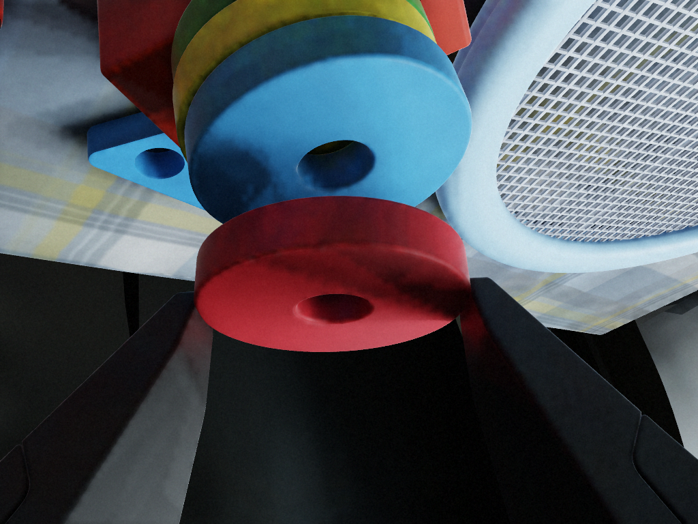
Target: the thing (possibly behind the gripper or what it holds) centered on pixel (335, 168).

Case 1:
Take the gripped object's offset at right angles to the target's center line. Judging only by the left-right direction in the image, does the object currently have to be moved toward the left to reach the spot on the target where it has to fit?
No
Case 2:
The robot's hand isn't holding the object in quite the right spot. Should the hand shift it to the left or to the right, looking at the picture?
It should shift it to the right.
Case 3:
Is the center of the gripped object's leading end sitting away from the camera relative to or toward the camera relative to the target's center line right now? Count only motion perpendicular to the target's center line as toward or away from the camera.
Away
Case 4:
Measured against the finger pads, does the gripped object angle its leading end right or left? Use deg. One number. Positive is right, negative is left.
0
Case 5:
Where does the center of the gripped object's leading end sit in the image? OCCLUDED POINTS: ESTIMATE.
(332, 266)
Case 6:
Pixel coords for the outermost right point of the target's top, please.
(474, 132)
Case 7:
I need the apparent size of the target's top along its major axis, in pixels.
290 px
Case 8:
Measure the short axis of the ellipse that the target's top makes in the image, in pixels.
177 px
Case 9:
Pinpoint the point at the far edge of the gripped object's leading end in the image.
(346, 314)
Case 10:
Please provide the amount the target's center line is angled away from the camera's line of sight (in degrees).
54 deg
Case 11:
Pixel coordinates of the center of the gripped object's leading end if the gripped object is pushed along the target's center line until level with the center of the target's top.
(320, 218)
